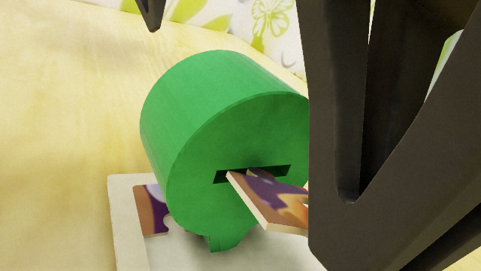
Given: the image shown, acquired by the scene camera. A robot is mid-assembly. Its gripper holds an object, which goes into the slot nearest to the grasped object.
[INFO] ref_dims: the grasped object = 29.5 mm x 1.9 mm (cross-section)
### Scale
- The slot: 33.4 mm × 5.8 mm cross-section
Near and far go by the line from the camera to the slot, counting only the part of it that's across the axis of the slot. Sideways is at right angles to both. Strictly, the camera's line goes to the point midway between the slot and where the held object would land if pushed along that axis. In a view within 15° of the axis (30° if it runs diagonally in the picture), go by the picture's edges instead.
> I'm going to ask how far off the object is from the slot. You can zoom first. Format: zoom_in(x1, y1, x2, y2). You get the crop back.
zoom_in(190, 91, 370, 271)
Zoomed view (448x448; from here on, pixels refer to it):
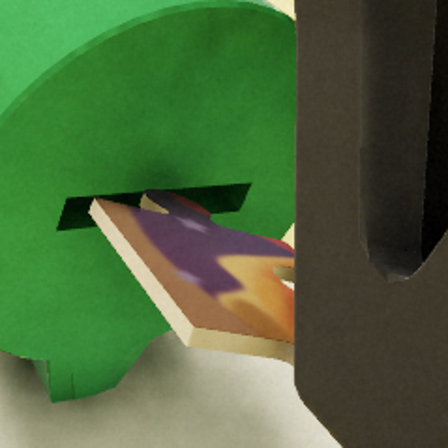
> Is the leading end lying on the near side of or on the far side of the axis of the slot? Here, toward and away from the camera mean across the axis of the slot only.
near side
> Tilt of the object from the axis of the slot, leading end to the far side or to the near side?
far side
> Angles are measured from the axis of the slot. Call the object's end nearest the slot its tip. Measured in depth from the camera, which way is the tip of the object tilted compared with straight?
Away from the camera
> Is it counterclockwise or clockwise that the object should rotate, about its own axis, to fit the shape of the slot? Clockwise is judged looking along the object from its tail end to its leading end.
counterclockwise
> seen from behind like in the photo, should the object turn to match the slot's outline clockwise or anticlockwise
anticlockwise
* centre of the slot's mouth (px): [161, 205]
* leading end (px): [161, 196]
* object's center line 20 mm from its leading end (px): [225, 260]
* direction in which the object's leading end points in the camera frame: [-0.33, -0.27, 0.90]
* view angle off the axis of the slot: 52.5°
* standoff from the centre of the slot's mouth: 1.5 mm
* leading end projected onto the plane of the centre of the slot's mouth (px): [156, 190]
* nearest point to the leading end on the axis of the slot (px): [166, 211]
